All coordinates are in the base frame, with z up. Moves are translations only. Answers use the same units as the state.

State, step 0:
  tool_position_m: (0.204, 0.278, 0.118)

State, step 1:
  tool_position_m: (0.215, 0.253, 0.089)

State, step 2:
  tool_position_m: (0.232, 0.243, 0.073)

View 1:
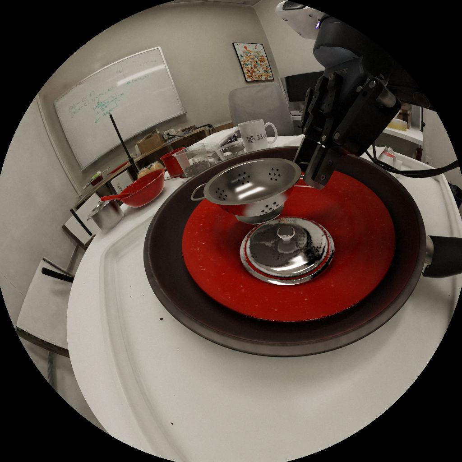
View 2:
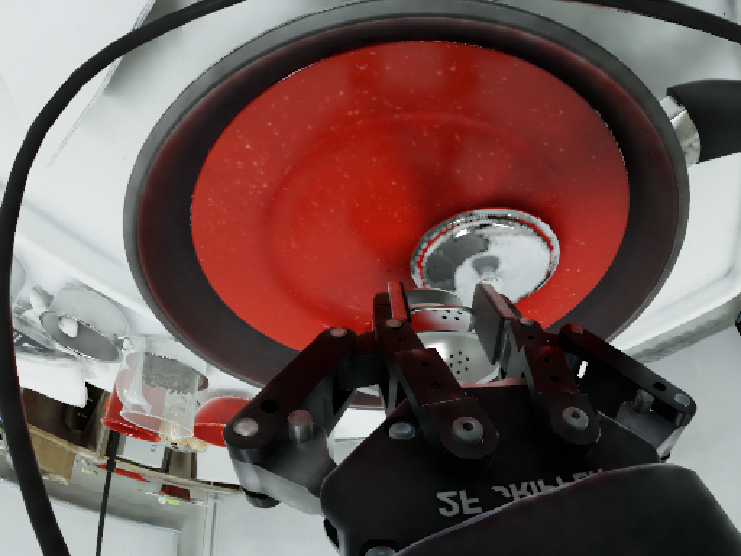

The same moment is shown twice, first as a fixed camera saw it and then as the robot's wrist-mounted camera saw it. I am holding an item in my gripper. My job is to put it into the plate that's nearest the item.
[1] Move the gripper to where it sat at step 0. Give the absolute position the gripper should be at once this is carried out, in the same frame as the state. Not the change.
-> (0.204, 0.278, 0.118)

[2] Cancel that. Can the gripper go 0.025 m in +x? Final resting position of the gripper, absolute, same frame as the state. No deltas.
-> (0.257, 0.243, 0.073)
